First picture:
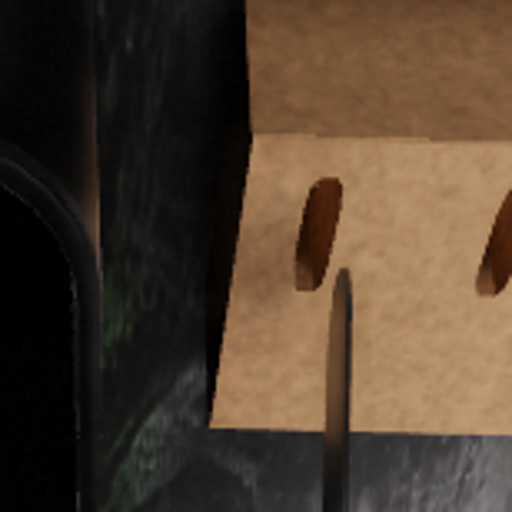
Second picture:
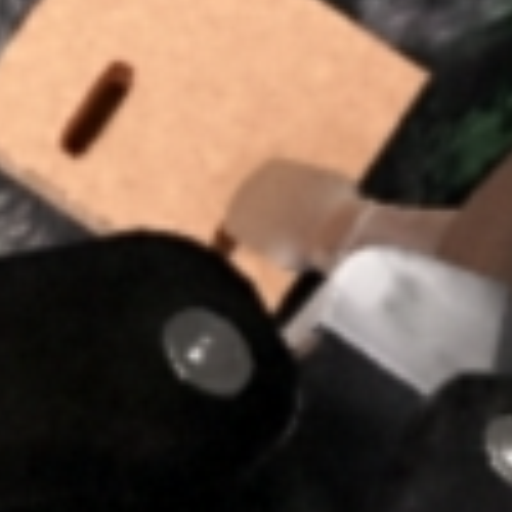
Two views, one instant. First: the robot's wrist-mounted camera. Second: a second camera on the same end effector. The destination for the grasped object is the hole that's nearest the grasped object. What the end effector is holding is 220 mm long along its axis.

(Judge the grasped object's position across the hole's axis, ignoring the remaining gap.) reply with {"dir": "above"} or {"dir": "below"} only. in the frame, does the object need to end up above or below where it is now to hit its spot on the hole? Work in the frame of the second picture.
{"dir": "below"}

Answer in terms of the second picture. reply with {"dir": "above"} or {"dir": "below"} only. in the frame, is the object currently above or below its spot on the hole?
{"dir": "above"}

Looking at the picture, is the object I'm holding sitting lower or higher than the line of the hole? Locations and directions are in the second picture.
higher

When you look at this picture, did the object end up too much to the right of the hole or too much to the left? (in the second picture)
left

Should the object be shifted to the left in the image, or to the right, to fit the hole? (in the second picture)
It should be shifted to the right.

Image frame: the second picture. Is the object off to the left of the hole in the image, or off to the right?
It's off to the left.

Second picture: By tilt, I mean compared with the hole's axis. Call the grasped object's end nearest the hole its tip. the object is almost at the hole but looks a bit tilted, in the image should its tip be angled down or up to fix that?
its tip should be angled down.
